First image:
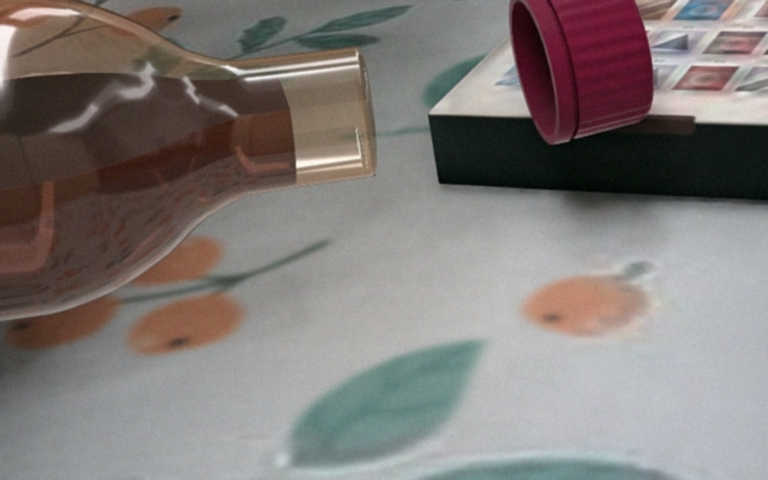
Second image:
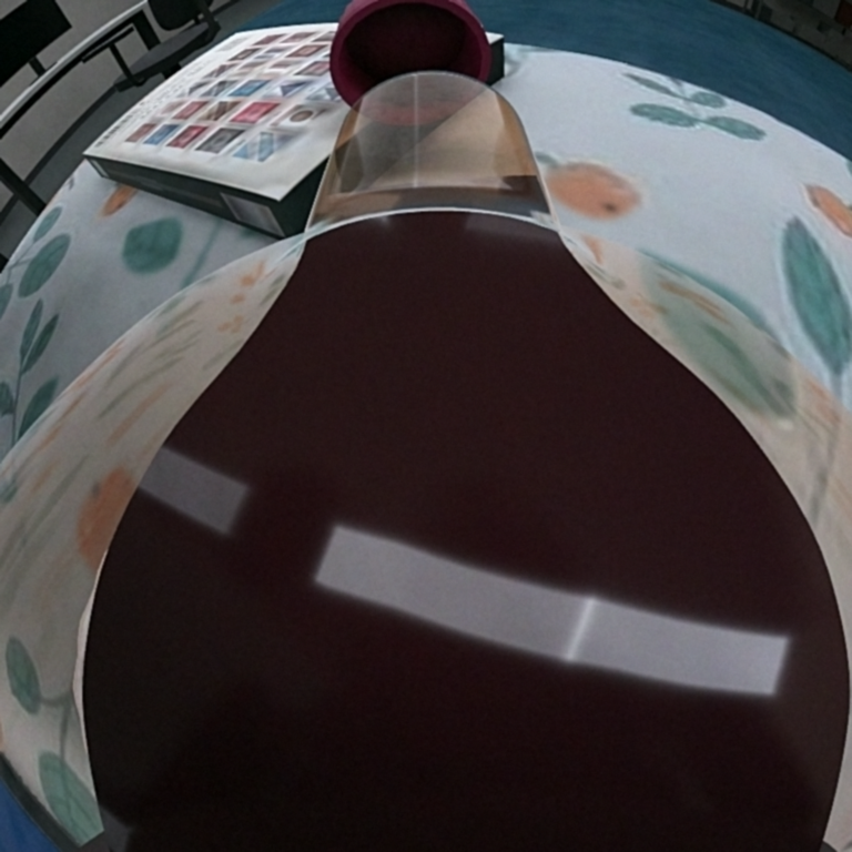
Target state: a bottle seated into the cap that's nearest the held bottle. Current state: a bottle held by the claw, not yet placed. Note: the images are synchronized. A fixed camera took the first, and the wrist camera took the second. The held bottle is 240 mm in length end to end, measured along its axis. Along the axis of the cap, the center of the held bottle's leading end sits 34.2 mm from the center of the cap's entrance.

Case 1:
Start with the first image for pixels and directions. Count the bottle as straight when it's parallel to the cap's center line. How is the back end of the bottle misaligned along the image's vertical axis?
Tilted up

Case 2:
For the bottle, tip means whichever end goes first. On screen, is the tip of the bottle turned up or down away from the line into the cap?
down

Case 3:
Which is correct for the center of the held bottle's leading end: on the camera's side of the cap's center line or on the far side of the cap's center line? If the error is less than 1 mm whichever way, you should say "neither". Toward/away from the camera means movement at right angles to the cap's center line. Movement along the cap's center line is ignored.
neither

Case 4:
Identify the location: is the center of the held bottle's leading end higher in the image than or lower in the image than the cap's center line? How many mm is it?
0 mm

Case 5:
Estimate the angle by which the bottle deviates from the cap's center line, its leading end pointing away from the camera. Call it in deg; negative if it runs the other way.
-2

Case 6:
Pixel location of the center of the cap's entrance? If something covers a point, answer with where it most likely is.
(534, 68)

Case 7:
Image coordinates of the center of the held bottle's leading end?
(366, 111)

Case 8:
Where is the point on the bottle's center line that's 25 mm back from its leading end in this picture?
(237, 127)

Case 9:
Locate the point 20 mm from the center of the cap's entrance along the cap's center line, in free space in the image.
(436, 93)

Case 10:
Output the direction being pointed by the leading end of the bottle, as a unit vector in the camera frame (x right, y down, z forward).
[0.98, -0.13, 0.12]

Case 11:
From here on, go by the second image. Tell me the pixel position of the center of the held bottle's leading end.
(431, 155)

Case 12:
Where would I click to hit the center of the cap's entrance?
(410, 63)

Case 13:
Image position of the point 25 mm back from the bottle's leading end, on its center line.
(438, 291)

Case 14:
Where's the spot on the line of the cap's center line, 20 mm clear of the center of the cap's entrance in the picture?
(419, 108)

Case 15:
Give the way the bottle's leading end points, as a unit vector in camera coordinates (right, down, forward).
[-0.01, -0.92, 0.39]

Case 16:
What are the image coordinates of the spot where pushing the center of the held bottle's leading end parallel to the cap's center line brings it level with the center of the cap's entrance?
(412, 63)

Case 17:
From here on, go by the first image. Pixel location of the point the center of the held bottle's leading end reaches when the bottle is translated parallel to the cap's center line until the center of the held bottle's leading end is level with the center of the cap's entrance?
(534, 68)
